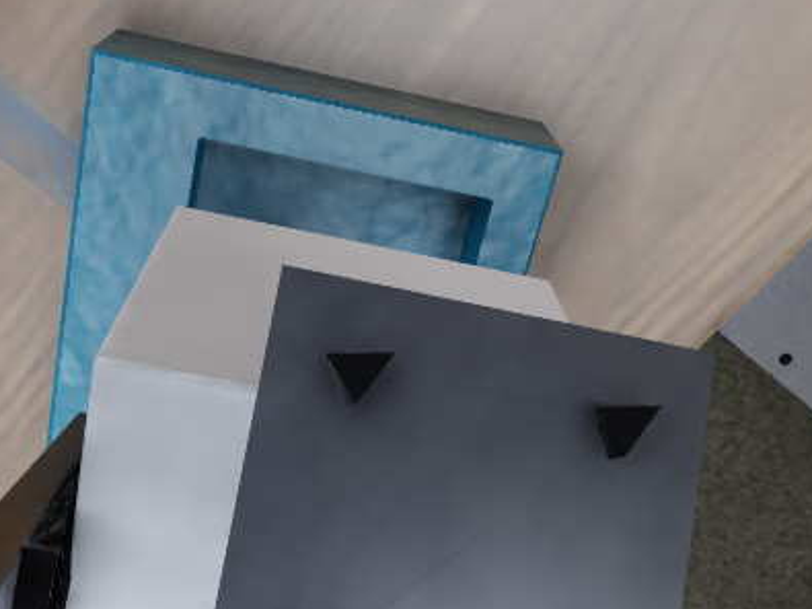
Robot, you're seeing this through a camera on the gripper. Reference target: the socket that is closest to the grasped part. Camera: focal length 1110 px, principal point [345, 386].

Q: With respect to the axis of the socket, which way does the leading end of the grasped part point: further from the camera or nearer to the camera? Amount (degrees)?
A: further, 0.2 degrees
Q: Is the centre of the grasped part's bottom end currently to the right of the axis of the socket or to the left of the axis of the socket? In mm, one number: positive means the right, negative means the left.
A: 3.3
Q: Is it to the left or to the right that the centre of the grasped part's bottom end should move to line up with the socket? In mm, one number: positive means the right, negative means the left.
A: -3.3
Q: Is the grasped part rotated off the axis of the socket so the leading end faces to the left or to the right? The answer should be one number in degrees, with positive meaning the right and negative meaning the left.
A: 0.5
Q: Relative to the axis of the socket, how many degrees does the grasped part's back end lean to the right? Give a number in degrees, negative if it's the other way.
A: -0.5
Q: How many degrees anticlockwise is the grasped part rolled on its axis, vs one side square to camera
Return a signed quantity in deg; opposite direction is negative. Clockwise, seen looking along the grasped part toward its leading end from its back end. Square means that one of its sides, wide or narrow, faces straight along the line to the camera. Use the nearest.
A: -8.6
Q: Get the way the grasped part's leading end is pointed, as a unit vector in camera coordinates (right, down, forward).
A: [0.01, -0.42, 0.91]
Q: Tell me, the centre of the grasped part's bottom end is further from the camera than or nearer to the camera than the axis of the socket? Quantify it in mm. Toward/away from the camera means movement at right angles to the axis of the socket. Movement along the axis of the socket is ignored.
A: nearer, 8.2 mm
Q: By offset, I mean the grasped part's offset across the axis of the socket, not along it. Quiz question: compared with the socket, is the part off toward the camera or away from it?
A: Toward it
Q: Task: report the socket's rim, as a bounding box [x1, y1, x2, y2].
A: [155, 136, 494, 456]
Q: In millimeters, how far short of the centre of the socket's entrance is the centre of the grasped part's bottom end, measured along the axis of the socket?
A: 73.1 mm
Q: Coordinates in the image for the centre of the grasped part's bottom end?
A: [328, 410]
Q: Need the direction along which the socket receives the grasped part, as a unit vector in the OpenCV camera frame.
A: [0.00, -0.42, 0.91]
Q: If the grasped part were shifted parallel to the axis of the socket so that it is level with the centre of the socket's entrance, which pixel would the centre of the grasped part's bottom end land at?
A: [333, 276]
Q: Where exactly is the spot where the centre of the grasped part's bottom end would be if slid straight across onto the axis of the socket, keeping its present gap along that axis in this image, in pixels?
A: [308, 449]
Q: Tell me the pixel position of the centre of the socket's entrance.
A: [317, 307]
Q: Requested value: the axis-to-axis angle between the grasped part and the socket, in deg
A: 0.6 degrees
